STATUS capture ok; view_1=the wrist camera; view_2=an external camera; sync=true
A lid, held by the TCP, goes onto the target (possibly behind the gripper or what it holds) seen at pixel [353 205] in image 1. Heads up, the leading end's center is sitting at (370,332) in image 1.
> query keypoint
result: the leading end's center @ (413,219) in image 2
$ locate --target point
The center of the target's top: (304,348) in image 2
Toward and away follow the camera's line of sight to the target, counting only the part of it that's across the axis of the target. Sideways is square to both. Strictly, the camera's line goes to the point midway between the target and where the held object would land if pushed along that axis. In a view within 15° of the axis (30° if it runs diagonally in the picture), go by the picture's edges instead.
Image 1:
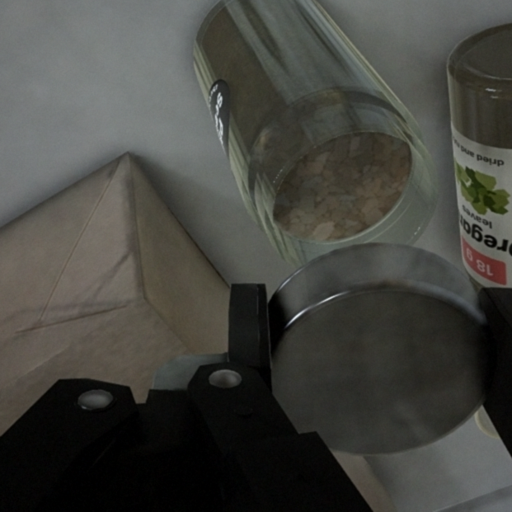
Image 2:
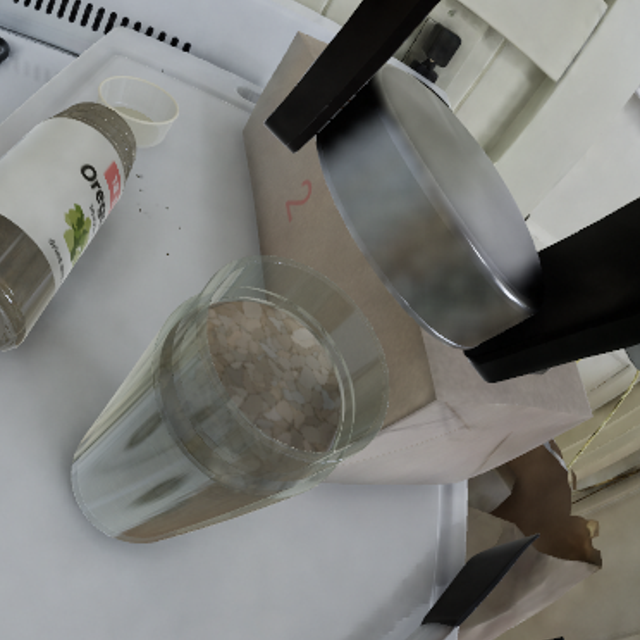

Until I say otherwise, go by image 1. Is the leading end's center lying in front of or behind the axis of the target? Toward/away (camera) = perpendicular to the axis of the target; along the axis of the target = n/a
behind
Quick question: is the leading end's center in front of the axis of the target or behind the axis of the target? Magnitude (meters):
behind, 0.013 m
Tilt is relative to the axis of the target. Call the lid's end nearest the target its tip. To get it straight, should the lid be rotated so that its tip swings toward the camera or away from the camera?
Toward the camera
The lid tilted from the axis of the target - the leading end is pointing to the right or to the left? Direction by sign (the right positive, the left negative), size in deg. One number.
+9
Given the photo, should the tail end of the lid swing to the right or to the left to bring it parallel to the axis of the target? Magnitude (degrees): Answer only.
right, 9 degrees
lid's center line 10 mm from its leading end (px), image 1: (378,367)
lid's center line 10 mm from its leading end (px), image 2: (459,184)
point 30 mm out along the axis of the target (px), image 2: (429,228)
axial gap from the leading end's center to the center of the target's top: 0.022 m
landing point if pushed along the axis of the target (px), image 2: (338,297)
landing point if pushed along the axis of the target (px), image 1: (338,267)
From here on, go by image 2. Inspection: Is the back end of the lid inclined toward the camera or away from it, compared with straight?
The back end is inclined 3° away from the camera.
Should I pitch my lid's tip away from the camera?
Yes.
